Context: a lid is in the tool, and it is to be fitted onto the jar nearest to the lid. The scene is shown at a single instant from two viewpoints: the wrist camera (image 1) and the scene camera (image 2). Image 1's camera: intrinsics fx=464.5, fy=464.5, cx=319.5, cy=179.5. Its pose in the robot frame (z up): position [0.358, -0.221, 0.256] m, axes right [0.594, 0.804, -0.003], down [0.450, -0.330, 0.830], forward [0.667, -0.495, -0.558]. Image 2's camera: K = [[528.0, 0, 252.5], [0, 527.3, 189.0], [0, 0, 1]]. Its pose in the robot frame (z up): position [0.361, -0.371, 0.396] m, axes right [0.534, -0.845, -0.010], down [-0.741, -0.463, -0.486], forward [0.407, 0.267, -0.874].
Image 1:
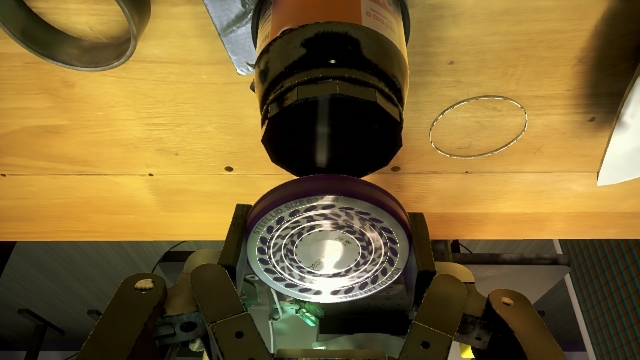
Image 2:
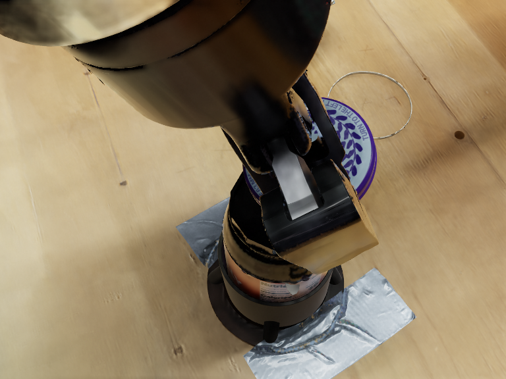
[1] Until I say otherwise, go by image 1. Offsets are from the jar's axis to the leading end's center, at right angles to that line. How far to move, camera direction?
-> 12.1 mm toward the camera.
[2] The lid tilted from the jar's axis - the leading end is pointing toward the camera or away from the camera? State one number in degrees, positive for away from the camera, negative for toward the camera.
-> 15
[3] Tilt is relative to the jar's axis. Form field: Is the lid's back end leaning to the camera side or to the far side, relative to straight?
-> The back end leans 15° to the camera side.
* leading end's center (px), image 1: (327, 236)
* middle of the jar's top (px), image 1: (332, 143)
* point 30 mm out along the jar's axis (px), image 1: (333, 204)
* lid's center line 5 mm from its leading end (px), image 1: (327, 246)
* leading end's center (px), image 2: (309, 161)
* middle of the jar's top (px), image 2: (282, 200)
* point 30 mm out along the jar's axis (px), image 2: (284, 173)
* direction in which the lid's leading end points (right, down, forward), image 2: [0.26, 0.38, 0.89]
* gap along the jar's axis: 37.8 mm
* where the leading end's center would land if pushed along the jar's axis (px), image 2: (303, 197)
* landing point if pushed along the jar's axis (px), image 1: (327, 160)
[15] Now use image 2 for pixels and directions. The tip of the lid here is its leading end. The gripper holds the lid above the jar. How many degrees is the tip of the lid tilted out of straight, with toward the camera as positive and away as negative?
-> -8°
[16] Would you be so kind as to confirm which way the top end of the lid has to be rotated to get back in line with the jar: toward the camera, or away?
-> Away
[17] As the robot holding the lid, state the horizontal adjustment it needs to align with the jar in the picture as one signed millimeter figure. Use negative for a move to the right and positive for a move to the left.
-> +11.7 mm
